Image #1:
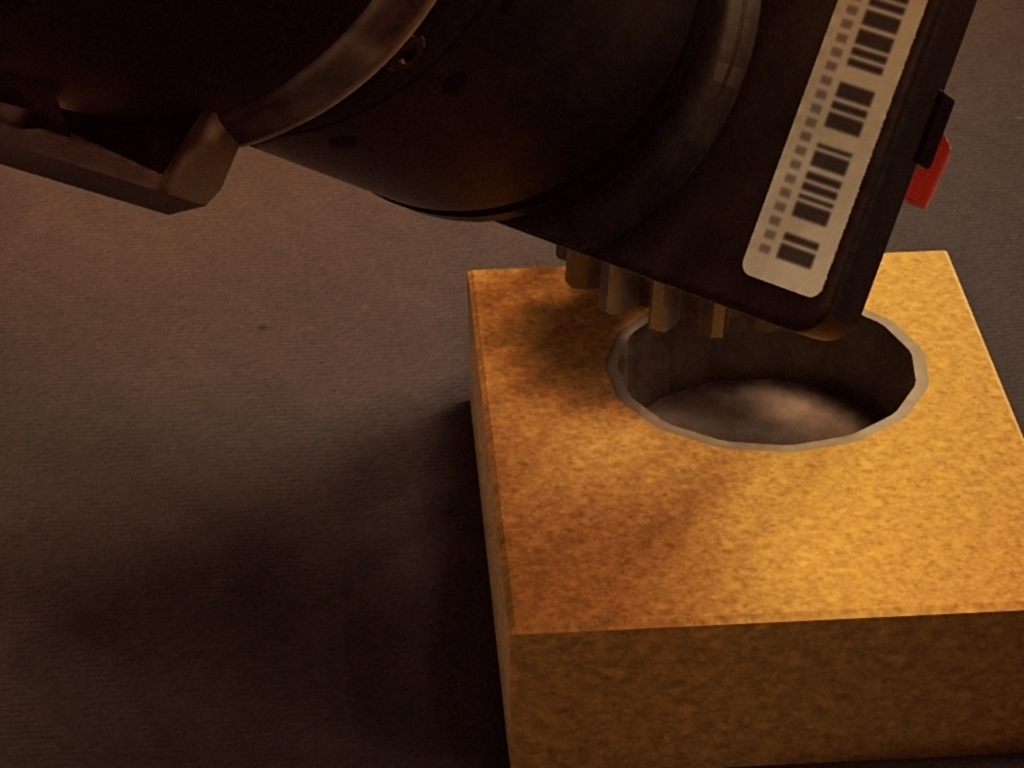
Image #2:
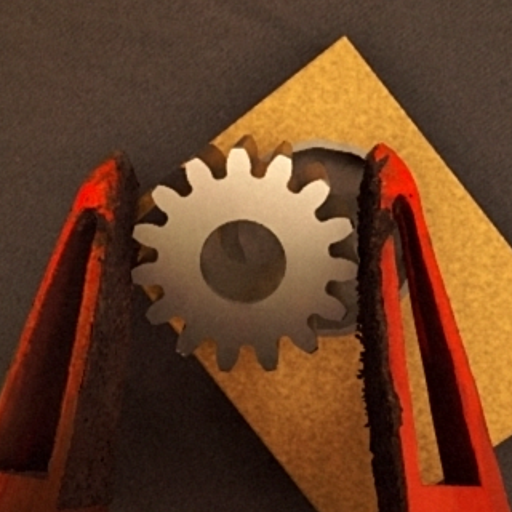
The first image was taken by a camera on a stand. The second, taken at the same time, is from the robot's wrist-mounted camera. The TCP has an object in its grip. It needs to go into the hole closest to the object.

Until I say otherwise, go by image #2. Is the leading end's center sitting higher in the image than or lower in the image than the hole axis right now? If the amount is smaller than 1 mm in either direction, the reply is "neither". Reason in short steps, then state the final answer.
Leading end at (251, 231), hole at (319, 239)
Gap along the axis ≈ 10.9 mm
Pushed straight in, it lands at (257, 220)
Its miss has a component of 17.7 px toward the top of the picture
Scale that way ≈ 4.18 px/mm
Offset = 17.7 / 4.18 = 4.2 mm
Answer: higher
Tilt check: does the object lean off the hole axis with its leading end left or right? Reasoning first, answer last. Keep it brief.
Leading end at (251, 231)
20 mm back along its center line: (245, 254)
If it were straight, that would be at (238, 255)
The difference has a component of 6.9 px right
At about 5.22 px/mm, that's 6.9 / 5.22 = 1.3 mm
Its rear end leans asin(1.3 / 20) = 4° that way, so its leading end points left
Answer: left
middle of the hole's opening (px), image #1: (766, 366)
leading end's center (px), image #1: (698, 263)
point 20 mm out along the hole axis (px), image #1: (771, 246)
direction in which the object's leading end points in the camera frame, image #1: [-0.05, 0.84, 0.54]
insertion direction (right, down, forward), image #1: [0.01, 0.86, 0.51]
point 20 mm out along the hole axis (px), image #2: (316, 263)
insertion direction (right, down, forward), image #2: [0.12, -0.10, 0.99]
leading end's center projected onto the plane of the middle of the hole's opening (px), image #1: (697, 327)
